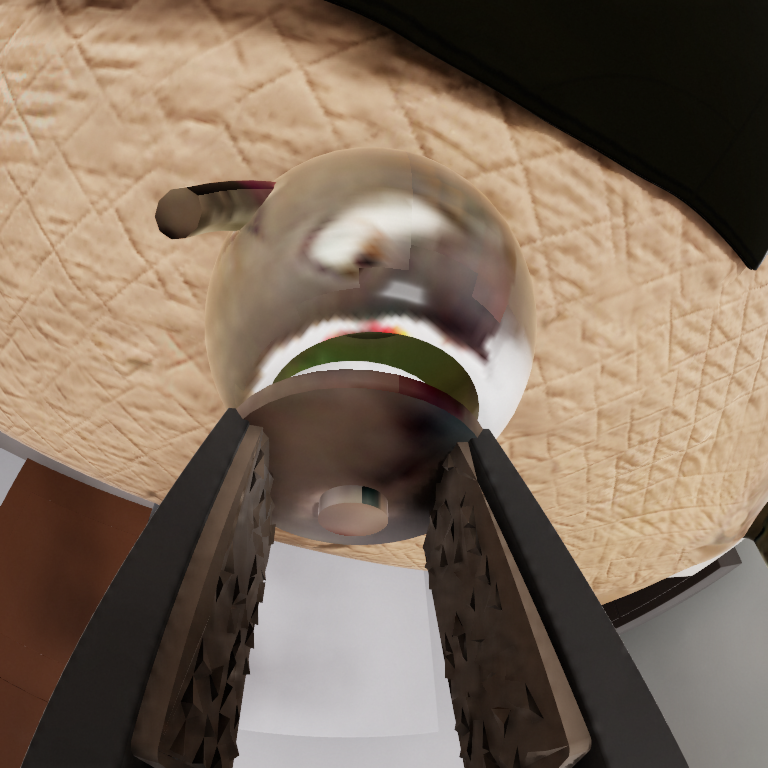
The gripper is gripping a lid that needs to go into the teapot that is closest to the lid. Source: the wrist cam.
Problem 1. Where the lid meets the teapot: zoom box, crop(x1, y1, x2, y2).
crop(130, 190, 600, 660)
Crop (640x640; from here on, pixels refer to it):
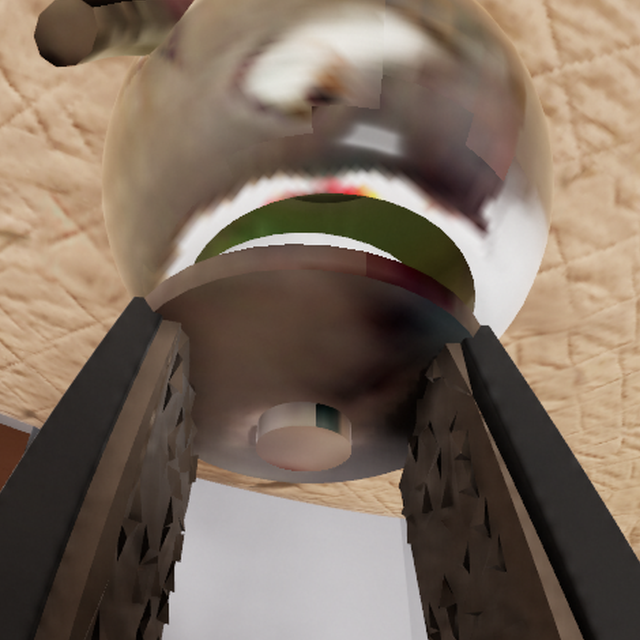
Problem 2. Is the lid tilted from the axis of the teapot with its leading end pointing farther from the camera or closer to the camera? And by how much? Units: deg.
Closer, 1°
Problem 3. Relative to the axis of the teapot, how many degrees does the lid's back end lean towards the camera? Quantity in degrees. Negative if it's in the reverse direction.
-1
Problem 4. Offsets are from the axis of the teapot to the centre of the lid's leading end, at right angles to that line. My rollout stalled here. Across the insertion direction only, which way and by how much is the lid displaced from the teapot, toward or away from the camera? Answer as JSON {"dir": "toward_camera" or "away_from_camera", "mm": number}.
{"dir": "away_from_camera", "mm": 2}
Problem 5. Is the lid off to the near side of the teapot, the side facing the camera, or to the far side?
far
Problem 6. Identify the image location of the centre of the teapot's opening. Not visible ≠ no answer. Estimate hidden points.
(330, 318)
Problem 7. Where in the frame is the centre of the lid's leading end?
(307, 336)
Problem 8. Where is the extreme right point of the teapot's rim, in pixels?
(473, 317)
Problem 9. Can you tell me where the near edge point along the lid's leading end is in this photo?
(305, 232)
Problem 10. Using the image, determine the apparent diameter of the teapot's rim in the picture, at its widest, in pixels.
290 px
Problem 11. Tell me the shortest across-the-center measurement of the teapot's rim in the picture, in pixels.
210 px
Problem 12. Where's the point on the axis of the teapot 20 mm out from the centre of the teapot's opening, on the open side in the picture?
(334, 447)
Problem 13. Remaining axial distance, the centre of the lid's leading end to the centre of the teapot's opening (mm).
2 mm
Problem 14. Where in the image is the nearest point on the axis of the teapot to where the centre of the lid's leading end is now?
(331, 327)
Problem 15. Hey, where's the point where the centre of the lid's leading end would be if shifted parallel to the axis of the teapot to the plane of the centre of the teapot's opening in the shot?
(307, 328)
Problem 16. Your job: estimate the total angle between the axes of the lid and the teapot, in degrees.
1°
